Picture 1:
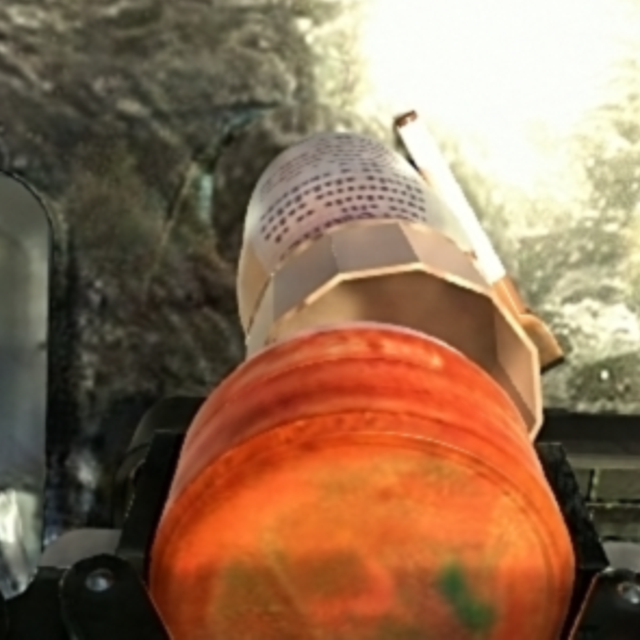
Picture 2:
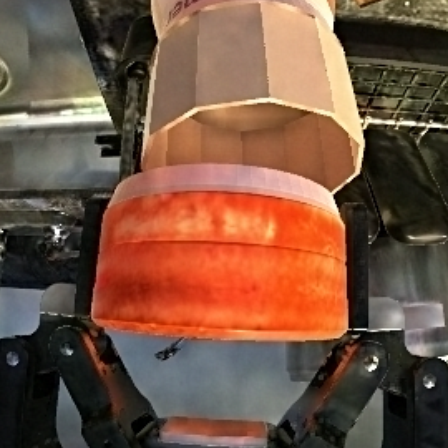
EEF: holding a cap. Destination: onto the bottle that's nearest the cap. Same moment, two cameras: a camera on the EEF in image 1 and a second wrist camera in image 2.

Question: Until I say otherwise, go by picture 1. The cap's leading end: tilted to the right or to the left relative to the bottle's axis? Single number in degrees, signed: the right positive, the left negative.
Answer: 5

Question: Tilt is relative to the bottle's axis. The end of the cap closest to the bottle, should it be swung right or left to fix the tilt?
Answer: It should be swung left.

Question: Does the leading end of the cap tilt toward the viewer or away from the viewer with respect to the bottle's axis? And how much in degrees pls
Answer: Toward, 7 degrees

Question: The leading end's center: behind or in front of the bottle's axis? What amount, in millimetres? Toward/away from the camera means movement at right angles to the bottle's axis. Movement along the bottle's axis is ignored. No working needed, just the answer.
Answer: Behind, 6.5 mm

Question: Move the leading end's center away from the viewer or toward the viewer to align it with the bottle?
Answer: Toward

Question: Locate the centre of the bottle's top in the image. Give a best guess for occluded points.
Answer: (396, 407)

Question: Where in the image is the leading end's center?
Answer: (356, 462)

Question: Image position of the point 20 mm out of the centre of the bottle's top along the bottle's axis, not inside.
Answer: (410, 453)

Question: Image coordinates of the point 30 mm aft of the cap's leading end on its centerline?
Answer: (360, 569)

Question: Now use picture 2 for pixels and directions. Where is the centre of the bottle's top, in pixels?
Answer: (253, 168)

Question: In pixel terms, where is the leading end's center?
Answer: (224, 204)

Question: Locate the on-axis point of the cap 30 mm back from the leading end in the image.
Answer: (219, 305)

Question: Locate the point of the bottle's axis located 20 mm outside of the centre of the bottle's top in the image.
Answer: (255, 234)

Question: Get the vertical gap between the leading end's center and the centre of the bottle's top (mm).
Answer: 7.0 mm

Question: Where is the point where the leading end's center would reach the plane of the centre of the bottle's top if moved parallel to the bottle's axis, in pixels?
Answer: (224, 183)

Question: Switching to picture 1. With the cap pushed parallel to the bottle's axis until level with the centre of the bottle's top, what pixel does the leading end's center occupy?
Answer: (353, 446)
